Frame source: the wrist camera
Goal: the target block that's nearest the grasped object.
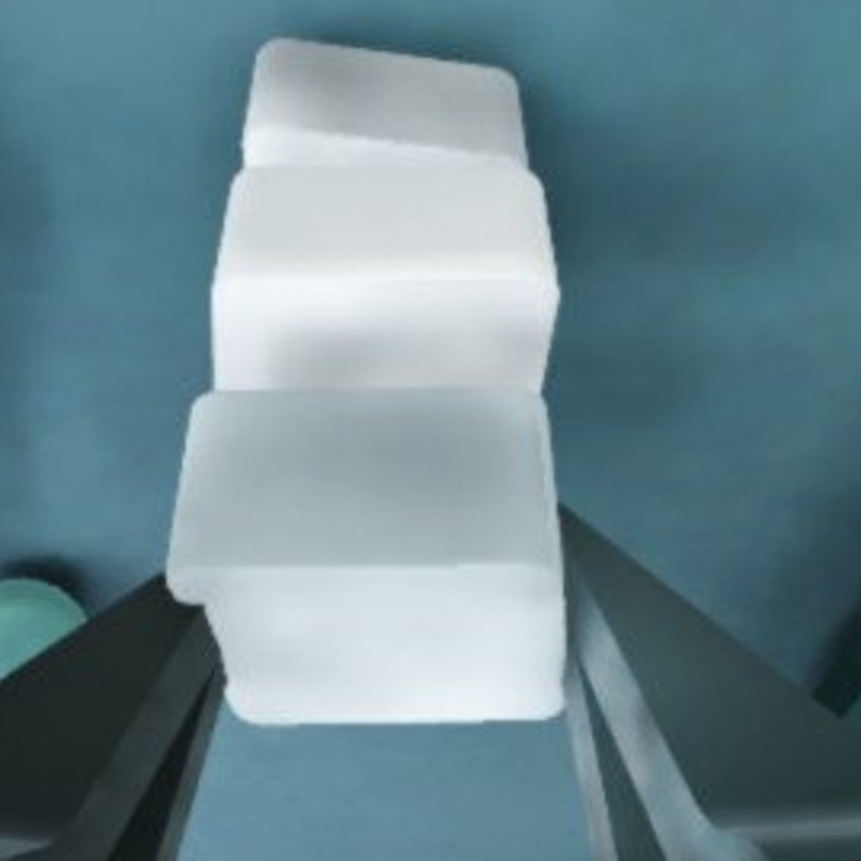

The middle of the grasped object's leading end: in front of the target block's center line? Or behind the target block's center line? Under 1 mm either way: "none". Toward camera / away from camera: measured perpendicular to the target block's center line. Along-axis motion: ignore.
behind
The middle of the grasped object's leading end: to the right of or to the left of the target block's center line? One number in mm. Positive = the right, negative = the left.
2
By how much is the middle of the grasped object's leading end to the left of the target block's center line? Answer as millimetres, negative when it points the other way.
-2
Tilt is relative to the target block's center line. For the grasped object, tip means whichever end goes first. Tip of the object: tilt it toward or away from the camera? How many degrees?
Away, 6°
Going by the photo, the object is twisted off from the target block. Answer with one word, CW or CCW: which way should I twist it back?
CW
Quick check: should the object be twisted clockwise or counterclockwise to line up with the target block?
clockwise
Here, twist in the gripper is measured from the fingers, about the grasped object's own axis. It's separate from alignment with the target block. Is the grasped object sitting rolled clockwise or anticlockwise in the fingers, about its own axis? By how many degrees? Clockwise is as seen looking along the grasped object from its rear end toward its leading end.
6° anticlockwise
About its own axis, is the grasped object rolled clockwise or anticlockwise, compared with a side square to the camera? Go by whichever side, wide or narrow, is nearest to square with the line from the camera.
anticlockwise
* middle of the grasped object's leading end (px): (386, 478)
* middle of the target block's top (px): (374, 399)
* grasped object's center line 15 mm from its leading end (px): (384, 596)
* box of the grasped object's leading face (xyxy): [185, 370, 553, 563]
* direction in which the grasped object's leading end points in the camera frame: [0.01, -0.72, 0.69]
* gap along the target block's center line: 8 mm
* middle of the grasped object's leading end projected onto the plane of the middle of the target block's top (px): (387, 427)
